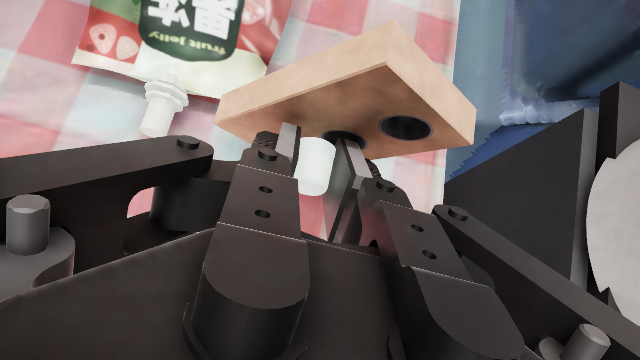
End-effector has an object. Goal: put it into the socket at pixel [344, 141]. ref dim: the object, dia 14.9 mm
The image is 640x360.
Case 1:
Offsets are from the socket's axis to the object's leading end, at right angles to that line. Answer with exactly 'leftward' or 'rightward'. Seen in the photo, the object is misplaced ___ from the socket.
leftward

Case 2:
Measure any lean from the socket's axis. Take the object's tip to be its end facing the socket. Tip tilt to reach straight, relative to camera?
6° toward the camera.

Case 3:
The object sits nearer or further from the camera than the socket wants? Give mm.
Nearer, 3.6 mm.
